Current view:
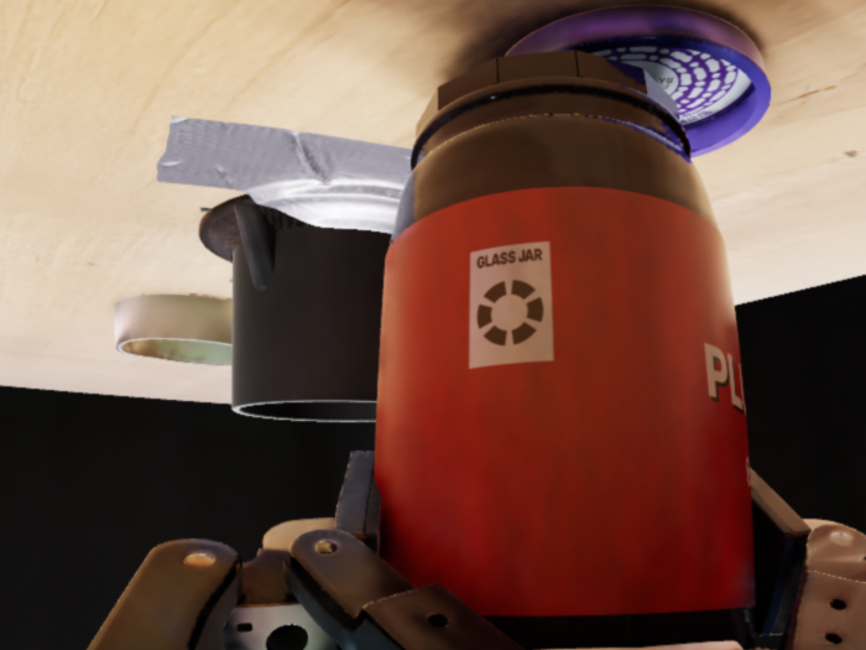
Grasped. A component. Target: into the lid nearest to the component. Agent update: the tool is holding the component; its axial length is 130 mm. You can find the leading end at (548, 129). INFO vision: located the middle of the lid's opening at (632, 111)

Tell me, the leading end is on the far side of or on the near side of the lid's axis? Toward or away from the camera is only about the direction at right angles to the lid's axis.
Near side
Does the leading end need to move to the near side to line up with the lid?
No
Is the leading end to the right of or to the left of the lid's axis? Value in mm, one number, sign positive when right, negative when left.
-19.7
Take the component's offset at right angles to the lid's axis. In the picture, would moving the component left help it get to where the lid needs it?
No
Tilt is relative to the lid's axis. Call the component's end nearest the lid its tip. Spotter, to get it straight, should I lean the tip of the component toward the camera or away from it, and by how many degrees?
Toward the camera, 8.3°
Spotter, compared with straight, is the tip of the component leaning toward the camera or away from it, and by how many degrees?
Away from the camera, 8.3°
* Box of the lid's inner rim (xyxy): [507, 46, 755, 160]
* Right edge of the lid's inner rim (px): (755, 105)
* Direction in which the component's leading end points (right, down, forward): [0.03, -0.95, 0.33]
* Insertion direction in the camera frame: [-0.01, -0.98, 0.19]
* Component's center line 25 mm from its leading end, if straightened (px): (555, 233)
